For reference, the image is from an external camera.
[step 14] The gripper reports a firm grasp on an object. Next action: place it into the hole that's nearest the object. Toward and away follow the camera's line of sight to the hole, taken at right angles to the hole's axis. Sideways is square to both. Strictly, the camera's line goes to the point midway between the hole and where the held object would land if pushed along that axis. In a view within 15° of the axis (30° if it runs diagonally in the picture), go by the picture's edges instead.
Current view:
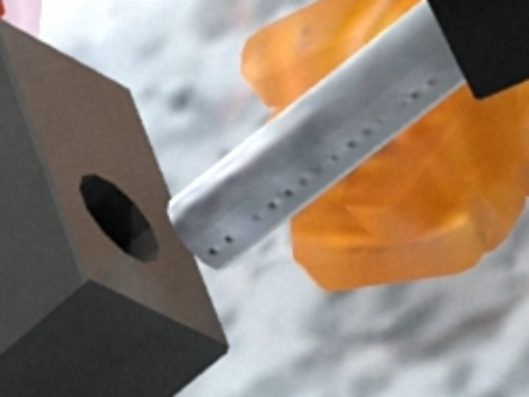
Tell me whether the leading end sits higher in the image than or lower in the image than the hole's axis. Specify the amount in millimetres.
Lower, 5.8 mm
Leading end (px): (197, 234)
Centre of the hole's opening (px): (119, 217)
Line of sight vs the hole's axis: 67.2°
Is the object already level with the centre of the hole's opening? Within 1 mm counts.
No
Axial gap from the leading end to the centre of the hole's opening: 5.1 mm
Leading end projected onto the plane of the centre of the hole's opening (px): (158, 267)
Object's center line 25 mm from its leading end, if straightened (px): (399, 64)
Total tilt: 1.8°
